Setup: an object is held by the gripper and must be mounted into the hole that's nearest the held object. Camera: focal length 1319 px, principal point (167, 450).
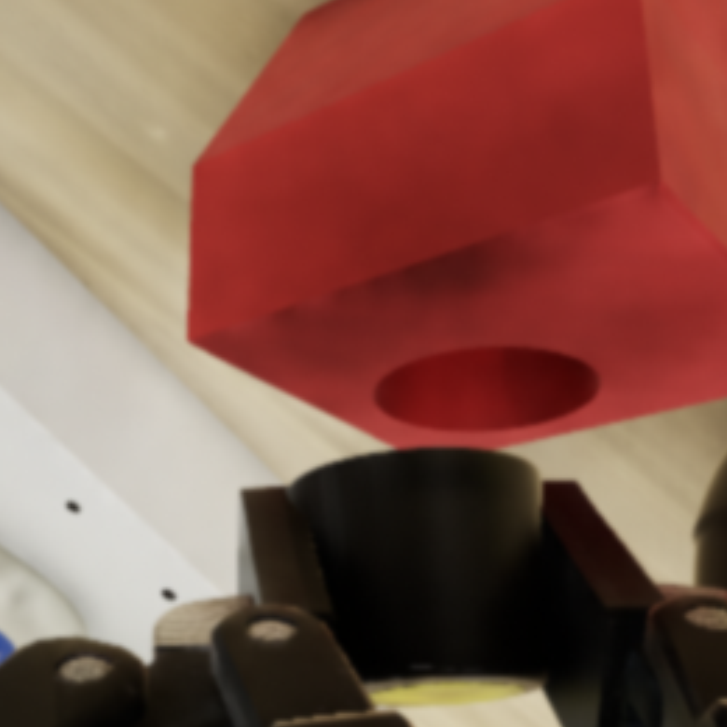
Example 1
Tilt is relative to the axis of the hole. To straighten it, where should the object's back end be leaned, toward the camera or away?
It should be leaned toward the camera.

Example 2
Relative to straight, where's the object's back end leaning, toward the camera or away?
It's leaning away from the camera.

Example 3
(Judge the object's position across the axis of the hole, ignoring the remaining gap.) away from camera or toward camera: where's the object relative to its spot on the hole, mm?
toward camera, 36.1 mm

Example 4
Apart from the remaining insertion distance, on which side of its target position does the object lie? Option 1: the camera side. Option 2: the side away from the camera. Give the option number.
1

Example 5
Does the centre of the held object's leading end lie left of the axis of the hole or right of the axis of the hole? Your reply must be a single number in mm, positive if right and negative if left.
-10.7

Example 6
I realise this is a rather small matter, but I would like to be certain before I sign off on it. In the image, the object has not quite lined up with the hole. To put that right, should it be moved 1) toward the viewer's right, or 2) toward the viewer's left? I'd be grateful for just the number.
1

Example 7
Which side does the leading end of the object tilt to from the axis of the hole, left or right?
left

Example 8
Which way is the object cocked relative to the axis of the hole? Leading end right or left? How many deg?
3° left
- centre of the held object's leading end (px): (411, 485)
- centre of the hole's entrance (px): (484, 392)
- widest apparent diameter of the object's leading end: 255 px
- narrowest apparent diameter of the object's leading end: 71 px
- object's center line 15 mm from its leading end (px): (421, 601)
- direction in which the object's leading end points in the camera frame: [-0.03, -0.95, 0.32]
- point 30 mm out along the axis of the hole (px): (494, 577)
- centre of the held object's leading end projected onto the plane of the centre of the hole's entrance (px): (405, 294)
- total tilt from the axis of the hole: 4°
